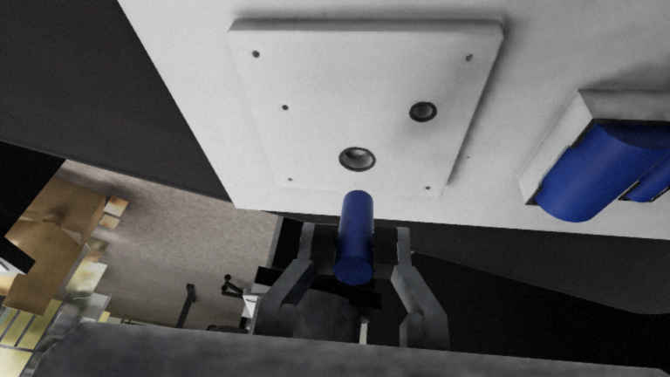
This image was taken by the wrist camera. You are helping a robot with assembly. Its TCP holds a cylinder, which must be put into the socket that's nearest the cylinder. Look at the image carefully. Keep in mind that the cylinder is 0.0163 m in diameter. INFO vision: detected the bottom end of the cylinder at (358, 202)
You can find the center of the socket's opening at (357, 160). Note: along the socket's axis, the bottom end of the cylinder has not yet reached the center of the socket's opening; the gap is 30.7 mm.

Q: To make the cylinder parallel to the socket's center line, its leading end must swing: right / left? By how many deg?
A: 0°

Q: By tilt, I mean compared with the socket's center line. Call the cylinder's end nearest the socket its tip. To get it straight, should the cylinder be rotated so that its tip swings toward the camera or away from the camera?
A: Toward the camera

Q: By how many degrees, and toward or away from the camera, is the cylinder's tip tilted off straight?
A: 23 degrees, away from the camera.

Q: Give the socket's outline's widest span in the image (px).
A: 30 px

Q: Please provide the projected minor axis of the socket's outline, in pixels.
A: 20 px

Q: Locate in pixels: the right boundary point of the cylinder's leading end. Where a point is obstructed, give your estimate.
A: (373, 203)

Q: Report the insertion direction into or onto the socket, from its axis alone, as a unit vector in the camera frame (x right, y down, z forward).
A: [0.11, -0.81, 0.58]

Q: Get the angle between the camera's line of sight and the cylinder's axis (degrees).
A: 34°

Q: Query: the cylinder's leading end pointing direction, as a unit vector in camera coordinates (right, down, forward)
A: [0.10, -0.52, 0.85]

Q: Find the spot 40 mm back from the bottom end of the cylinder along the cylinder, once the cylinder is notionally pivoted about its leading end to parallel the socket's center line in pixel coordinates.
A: (351, 274)

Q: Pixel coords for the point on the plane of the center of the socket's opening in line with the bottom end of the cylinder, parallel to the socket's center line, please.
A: (361, 159)
